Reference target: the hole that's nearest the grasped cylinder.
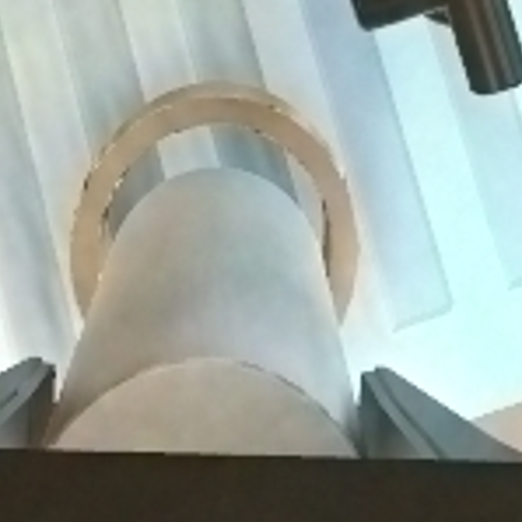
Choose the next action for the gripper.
Move the grasped cylinder 2.0 mm up in the image. Then guide it straight in.
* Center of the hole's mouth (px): (215, 249)
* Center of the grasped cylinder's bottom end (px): (214, 285)
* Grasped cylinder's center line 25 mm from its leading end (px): (211, 338)
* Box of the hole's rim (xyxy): [99, 124, 330, 378]
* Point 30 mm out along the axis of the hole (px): (214, 308)
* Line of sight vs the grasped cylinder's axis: 13°
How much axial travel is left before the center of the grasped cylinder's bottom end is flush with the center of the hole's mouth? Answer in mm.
Can't tell exactly from nearly end-on: roughly 2 to 27 mm. A look from the side would settle it.
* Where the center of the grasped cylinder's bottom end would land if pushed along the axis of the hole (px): (215, 265)
